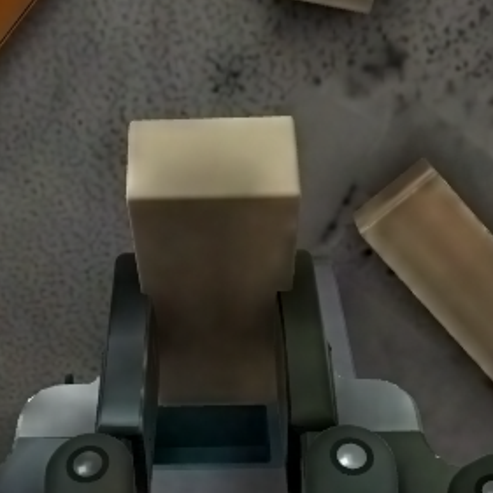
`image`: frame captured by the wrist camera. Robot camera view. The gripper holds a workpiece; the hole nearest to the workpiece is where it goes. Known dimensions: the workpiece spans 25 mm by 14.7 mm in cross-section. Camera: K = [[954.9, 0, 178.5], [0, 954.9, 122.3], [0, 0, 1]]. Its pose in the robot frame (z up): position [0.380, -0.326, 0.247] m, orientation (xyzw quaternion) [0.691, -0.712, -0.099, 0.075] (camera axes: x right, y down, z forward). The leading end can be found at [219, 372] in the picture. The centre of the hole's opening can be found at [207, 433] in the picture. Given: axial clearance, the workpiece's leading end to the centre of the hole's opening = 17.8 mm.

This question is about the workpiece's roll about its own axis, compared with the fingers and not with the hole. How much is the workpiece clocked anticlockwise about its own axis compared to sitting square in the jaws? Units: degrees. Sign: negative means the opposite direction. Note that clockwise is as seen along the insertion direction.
0
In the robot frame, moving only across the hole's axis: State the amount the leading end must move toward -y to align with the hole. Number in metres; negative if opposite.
-0.003
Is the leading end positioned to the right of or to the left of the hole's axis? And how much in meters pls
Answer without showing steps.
right, 0.003 m
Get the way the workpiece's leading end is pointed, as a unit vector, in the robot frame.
[-0.80, 0.00, -0.60]
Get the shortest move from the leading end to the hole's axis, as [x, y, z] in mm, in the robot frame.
[0.0, 3.0, -0.1]
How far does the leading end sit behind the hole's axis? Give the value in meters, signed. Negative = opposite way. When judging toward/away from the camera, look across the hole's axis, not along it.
0.000
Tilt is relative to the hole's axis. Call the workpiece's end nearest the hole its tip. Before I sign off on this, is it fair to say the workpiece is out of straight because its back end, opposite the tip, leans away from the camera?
No
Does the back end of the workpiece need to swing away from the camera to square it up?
Yes
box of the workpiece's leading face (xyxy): [159, 338, 282, 407]
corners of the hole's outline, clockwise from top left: [147, 406], [266, 403], [271, 462], [144, 464]
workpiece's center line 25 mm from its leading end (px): [217, 316]
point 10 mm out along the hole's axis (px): [205, 399]
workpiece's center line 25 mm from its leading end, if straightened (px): [217, 276]
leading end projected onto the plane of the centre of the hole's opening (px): [221, 433]
